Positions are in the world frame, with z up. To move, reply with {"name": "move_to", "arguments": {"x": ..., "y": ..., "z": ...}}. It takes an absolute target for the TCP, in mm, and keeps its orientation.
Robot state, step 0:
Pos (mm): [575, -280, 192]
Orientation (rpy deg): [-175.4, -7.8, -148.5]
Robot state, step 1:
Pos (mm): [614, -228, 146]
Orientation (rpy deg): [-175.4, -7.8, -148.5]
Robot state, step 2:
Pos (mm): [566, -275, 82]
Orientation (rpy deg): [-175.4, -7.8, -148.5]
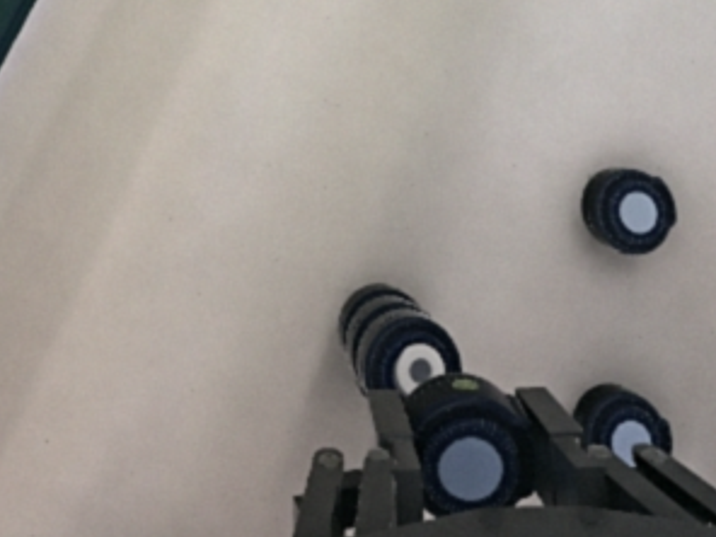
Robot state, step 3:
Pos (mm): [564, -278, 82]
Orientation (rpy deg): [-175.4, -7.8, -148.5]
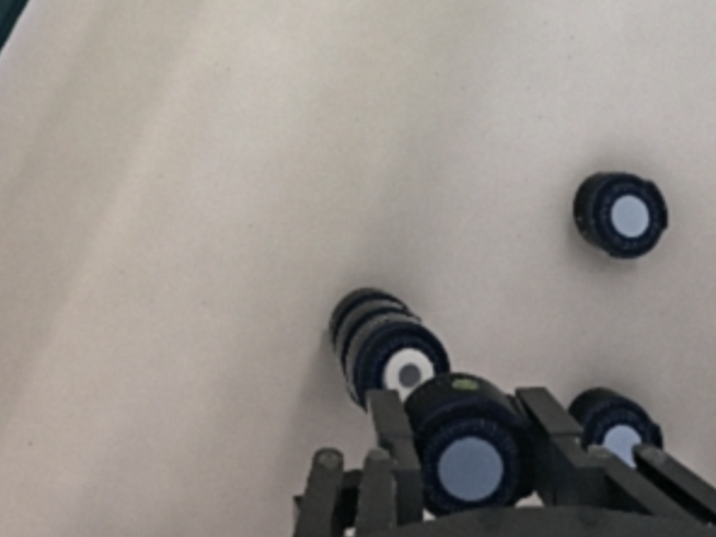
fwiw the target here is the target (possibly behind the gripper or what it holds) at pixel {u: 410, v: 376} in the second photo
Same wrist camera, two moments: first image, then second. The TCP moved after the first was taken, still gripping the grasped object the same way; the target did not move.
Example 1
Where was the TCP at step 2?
[566, -275, 82]
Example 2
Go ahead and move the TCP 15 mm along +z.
{"name": "move_to", "arguments": {"x": 564, "y": -278, "z": 97}}
